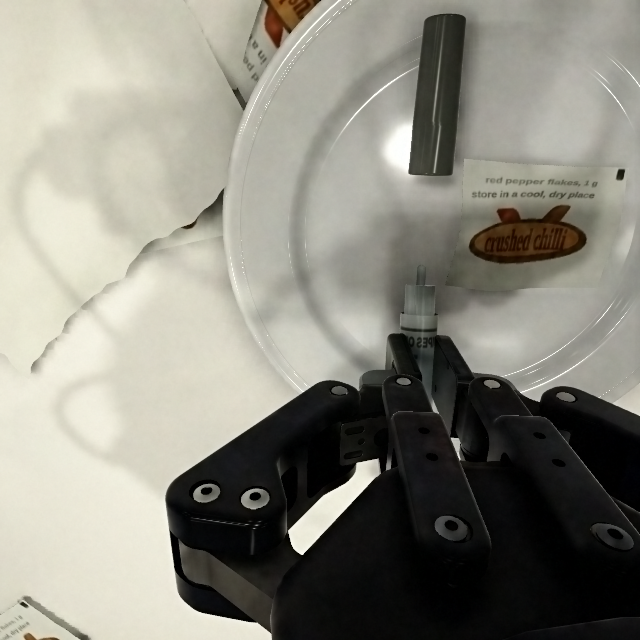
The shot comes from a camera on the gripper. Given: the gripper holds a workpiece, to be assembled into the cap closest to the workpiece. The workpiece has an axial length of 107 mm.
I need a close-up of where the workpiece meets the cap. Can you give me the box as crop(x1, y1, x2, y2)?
crop(330, 160, 560, 390)
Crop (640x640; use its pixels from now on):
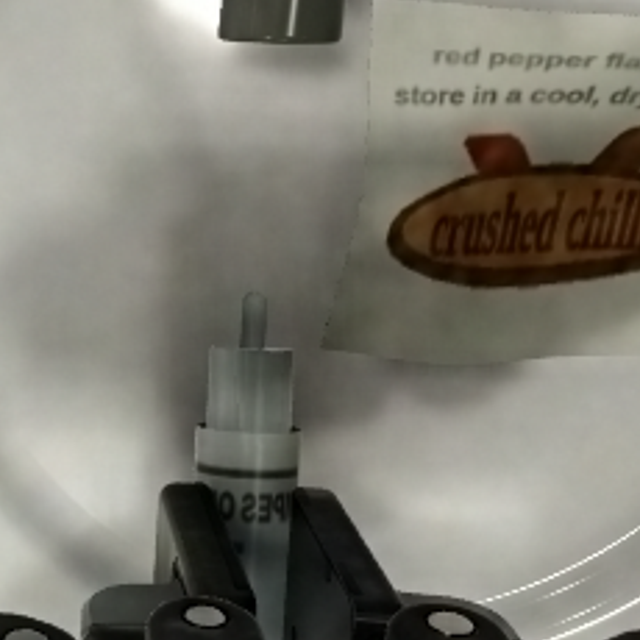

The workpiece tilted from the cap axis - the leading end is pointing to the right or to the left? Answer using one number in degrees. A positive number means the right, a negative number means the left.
-2

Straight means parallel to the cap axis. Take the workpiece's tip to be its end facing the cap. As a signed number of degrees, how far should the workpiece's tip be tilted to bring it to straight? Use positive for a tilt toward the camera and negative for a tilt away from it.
+13°

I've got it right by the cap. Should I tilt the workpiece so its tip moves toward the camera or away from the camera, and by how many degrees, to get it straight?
Tip toward the camera, 13°

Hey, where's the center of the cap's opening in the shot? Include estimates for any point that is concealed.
[278, 41]

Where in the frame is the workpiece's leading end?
[255, 290]

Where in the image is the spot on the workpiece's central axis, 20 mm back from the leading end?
[247, 437]

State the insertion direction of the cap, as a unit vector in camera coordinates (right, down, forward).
[0.01, -0.94, -0.35]

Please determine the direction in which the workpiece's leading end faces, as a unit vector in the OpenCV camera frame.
[0.02, -0.99, -0.13]

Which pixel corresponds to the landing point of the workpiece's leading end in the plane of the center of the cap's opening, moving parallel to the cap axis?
[279, 40]

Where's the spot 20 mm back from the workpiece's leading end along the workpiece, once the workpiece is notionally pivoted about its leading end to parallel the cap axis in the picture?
[242, 429]

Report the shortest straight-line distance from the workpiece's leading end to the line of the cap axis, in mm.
3

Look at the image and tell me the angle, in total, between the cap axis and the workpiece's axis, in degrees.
13
